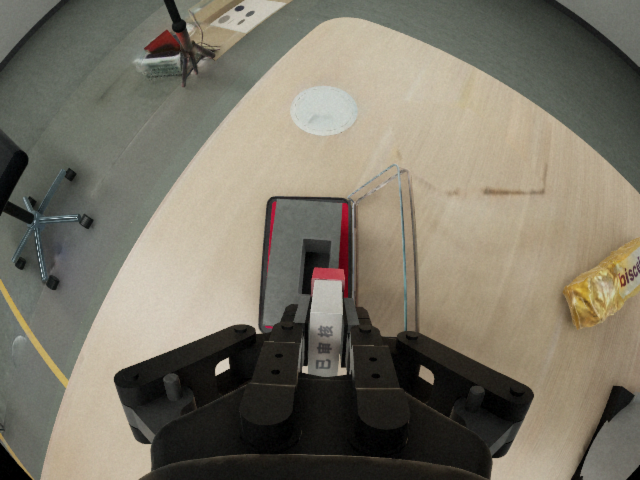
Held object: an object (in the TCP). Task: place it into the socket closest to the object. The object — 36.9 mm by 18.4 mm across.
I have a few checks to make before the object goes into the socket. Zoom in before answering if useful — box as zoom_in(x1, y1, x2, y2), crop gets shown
zoom_in(240, 180, 440, 380)
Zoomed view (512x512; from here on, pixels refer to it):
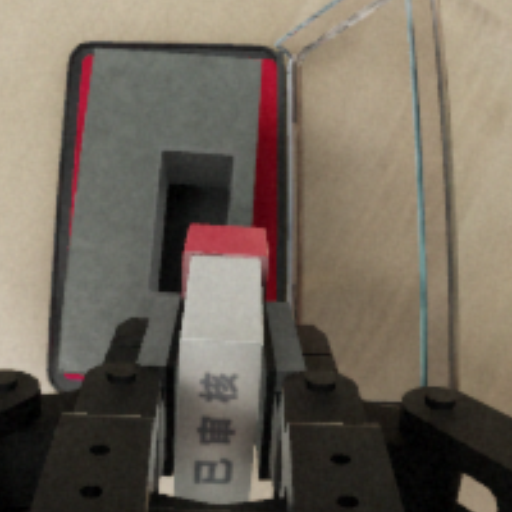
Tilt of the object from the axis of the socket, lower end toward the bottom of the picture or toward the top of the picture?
Up
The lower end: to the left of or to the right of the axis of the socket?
Right
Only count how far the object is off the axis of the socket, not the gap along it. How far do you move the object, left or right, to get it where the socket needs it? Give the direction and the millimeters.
7.8 mm left
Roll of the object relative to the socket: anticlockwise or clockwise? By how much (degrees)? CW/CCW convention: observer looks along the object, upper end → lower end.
1 degree anticlockwise
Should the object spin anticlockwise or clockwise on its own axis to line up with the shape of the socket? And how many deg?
1 degree clockwise
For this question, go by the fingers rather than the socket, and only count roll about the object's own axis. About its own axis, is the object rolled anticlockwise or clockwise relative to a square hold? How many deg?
1 degree clockwise
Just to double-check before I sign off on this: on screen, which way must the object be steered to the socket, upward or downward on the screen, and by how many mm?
Upward, 20.9 mm
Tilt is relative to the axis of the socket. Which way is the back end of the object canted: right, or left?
It's canted left.
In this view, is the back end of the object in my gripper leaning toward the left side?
Yes
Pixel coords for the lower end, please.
[223, 297]
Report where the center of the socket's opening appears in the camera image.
[192, 222]
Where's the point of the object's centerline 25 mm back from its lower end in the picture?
[221, 338]
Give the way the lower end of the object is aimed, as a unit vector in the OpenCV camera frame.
[0.04, -0.18, 0.98]
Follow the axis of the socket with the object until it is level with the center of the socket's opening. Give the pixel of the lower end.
[222, 300]
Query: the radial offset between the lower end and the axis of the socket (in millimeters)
22.3
